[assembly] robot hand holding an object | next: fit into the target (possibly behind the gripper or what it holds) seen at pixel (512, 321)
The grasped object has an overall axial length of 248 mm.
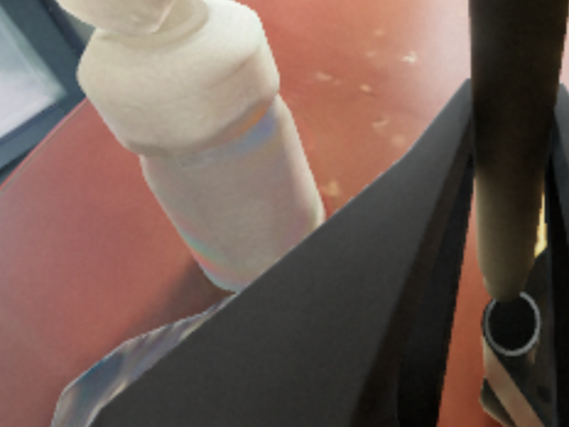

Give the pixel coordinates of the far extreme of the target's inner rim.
(514, 295)
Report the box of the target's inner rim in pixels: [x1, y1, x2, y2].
[489, 296, 535, 349]
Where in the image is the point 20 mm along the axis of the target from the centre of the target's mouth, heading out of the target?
(515, 290)
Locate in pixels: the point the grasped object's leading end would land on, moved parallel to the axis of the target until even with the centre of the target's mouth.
(504, 287)
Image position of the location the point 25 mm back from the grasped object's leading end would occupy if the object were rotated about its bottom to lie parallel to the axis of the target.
(507, 235)
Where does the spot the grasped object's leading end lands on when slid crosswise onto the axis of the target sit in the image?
(513, 312)
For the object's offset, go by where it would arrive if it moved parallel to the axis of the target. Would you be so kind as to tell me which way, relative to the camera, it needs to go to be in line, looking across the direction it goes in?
Toward the camera
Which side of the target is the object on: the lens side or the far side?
the far side
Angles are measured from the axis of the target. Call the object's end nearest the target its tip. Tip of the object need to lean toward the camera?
Yes
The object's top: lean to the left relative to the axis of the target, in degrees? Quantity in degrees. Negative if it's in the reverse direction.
0
